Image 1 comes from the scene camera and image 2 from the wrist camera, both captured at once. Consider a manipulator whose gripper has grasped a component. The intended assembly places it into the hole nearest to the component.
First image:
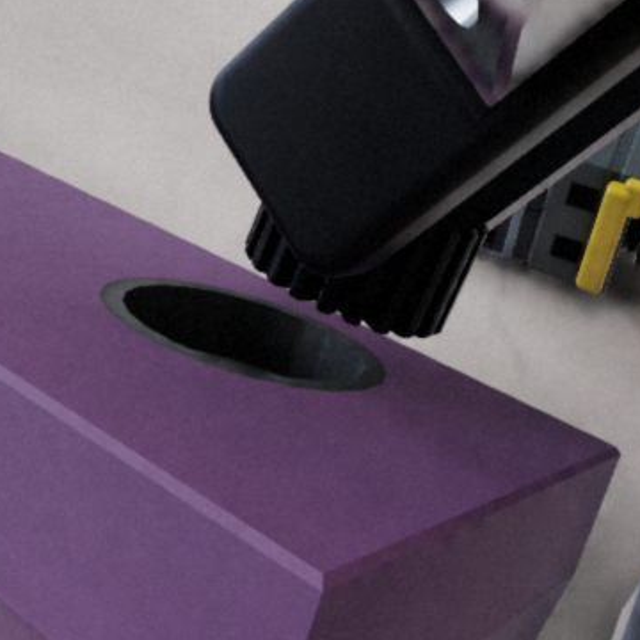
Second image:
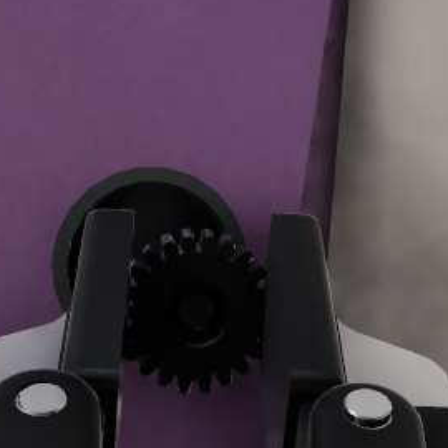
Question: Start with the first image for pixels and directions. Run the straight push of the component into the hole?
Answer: No. Swing the component's rear end 4.8 deg left and 5.1 deg away from the camera, pivoting on its leading end. Shift the component 8 mm left and 3 mm towards the camera. Then slide it straight in.
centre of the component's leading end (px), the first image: [343, 287]
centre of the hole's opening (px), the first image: [246, 329]
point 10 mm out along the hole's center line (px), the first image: [276, 234]
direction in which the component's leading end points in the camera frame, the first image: [-0.39, 0.89, 0.25]
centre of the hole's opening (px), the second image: [150, 263]
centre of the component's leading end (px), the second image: [194, 303]
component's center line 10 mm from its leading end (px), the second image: [196, 311]
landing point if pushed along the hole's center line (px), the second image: [190, 303]
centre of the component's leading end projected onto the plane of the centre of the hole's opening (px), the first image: [324, 346]

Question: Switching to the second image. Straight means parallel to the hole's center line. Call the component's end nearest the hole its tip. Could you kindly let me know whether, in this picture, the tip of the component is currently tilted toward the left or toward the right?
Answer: The tip is tilted toward the right.

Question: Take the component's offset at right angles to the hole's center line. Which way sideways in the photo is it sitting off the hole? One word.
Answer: right

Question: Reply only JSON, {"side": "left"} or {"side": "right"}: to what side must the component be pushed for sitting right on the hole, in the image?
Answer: {"side": "left"}
